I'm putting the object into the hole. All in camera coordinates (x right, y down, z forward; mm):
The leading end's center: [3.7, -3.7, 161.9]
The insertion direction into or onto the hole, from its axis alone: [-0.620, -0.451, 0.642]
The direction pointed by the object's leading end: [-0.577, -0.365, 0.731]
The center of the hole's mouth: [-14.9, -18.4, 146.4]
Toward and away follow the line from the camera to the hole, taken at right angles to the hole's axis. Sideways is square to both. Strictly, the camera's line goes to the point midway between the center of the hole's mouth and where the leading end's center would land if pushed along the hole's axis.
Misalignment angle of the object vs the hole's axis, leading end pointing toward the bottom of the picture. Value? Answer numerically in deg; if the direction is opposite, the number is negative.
3
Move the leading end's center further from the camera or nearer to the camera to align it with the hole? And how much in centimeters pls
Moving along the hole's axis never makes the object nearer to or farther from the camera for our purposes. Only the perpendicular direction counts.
Nearer, 2.7 cm
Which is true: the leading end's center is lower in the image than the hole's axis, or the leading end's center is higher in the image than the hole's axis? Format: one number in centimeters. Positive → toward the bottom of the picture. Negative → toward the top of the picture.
0.2
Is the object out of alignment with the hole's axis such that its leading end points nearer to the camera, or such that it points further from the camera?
Further
